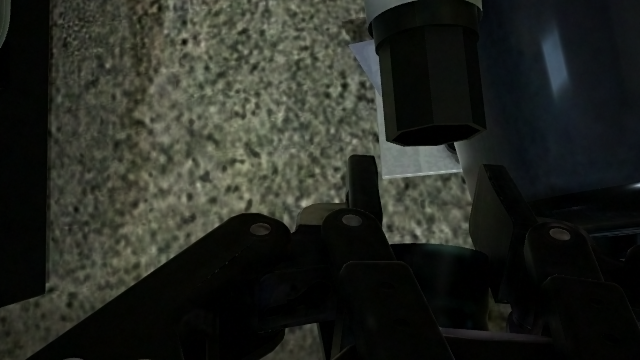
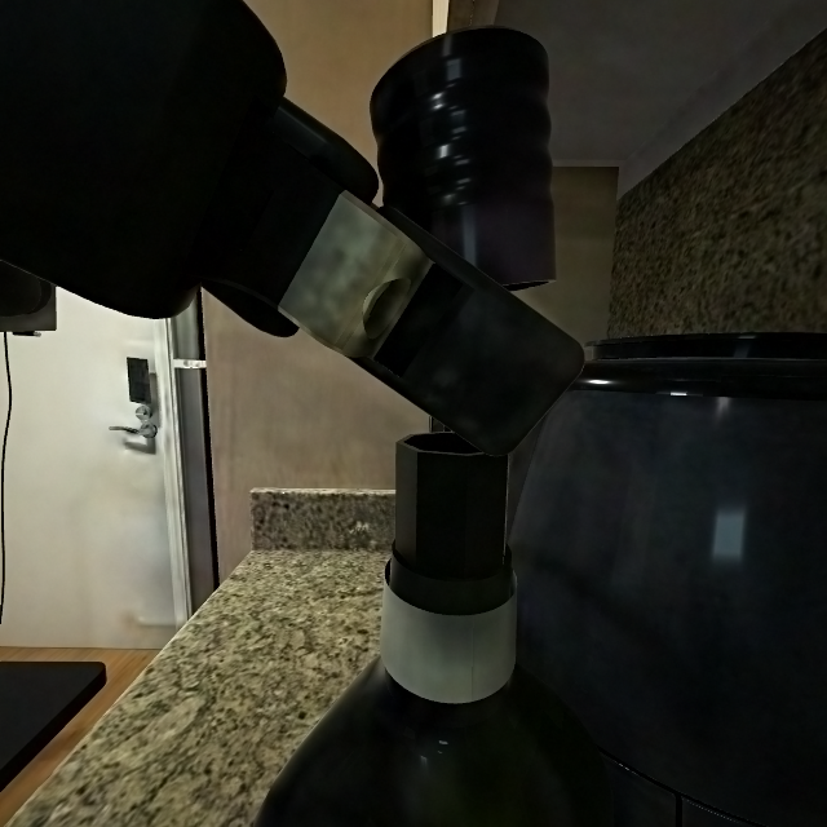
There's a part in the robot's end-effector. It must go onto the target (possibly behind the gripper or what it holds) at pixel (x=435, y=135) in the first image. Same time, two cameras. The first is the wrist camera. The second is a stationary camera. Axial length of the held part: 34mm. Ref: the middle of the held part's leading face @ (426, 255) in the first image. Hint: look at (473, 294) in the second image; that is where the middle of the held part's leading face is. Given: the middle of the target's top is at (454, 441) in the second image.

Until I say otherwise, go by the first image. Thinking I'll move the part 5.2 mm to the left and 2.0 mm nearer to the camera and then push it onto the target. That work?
No. That move goes the wrong way. Tilt the part's rear end 6° to the right and 9° further from the camera, pivoting on its leading end. Move the part 5.2 mm to the right and 2.0 mm nearer to the camera. Then guide it straight on.
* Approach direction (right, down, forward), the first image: [-0.06, -0.98, 0.17]
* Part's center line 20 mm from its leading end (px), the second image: (462, 182)
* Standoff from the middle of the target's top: 30.9 mm
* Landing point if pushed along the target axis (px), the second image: (468, 446)
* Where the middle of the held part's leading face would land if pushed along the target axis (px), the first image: (415, 139)

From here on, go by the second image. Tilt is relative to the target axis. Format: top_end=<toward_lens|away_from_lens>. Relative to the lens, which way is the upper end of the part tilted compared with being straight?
top_end=toward_lens

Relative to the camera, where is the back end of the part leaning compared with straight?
Toward the camera

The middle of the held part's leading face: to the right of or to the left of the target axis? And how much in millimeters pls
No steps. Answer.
3.0 mm right

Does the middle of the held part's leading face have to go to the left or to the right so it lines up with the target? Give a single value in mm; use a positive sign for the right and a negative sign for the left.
-3.0
